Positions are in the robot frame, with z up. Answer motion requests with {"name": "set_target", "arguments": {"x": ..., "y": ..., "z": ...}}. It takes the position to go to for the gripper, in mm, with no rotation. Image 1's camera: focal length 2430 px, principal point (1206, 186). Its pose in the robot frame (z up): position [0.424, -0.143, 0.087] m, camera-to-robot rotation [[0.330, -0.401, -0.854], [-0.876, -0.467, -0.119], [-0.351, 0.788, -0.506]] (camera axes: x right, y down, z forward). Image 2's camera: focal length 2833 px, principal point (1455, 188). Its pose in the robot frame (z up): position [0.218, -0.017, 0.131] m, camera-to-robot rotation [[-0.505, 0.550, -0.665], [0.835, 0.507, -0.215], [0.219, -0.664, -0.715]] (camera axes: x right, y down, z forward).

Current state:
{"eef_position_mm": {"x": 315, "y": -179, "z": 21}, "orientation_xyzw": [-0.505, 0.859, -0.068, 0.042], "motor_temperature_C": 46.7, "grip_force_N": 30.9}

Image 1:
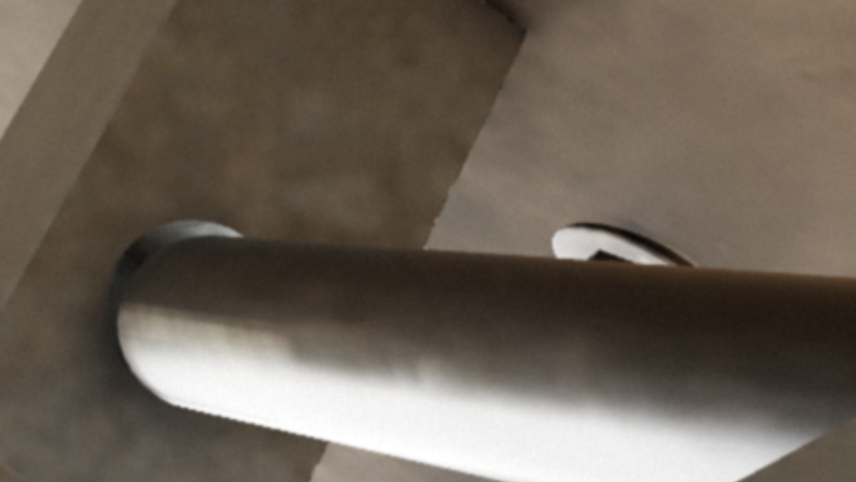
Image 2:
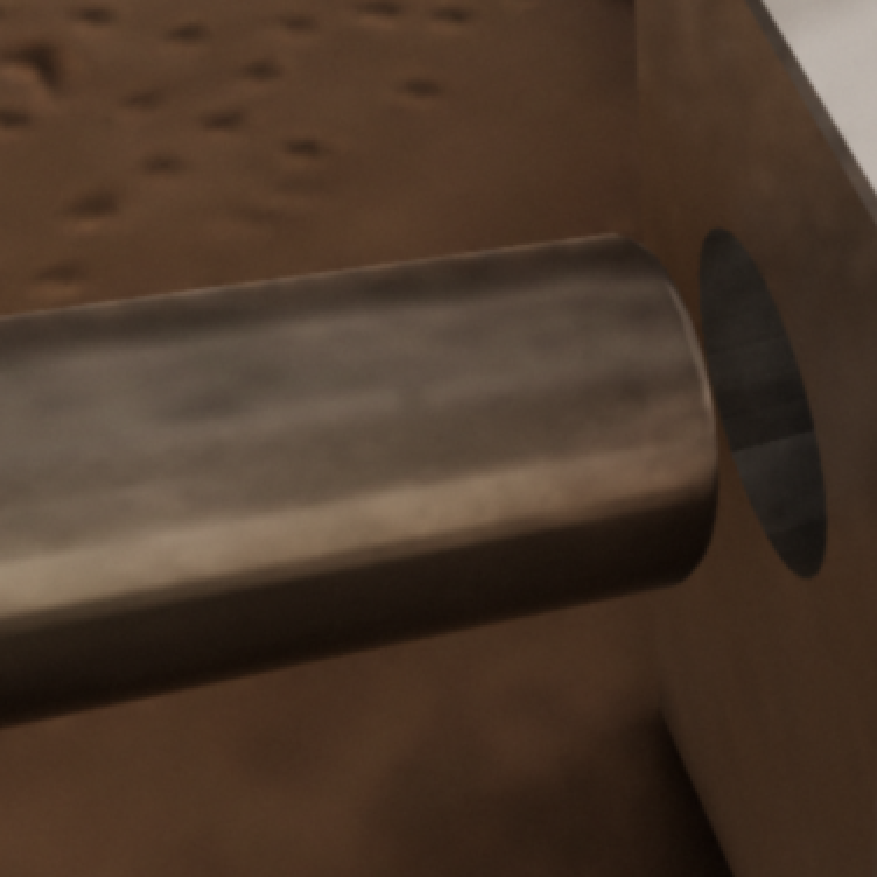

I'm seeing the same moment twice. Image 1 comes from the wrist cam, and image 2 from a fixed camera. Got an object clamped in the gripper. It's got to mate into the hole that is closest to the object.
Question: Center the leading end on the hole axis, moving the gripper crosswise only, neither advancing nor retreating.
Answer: {"name": "set_target", "arguments": {"x": 315, "y": -179, "z": 18}}
